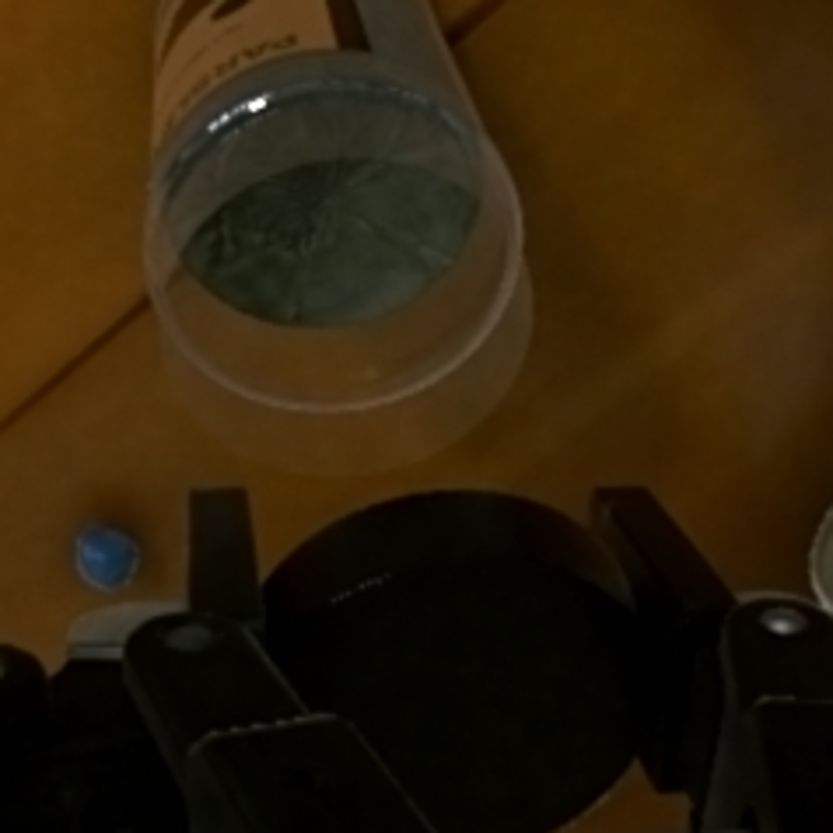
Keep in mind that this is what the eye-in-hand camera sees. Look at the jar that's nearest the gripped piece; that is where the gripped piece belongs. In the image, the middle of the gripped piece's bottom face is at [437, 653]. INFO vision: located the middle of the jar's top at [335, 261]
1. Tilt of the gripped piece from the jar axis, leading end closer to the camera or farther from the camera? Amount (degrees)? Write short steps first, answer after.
If it were straight, the gripped piece would be seen about 47° from end-on
It's seen about 42° from end-on
Its back end leans 47 - 42 = 5° closer to the camera, so its leading end points farther from the camera
Answer: 5° farther
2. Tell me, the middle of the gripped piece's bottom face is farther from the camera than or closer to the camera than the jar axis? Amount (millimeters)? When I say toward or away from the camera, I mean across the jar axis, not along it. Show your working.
Leading end at [437, 653], jar at [335, 261]
Gap along the axis ≈ 30.3 mm
Pushed straight on, it lands at [404, 483]
Its miss has a component of 230.8 px farther from the camera
Scale that way ≈ 6.81 px/mm
Offset = 230.8 / 6.81 = 33.9 mm
Answer: 33.9 mm farther
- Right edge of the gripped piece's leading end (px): [633, 613]
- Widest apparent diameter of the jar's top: 380 px
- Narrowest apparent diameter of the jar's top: 329 px
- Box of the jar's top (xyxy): [143, 83, 522, 417]
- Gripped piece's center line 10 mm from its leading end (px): [450, 714]
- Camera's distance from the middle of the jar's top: 16.2 cm
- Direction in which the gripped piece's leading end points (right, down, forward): [0.00, -0.46, 0.89]
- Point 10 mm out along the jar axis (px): [344, 307]
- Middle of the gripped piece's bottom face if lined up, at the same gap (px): [363, 418]
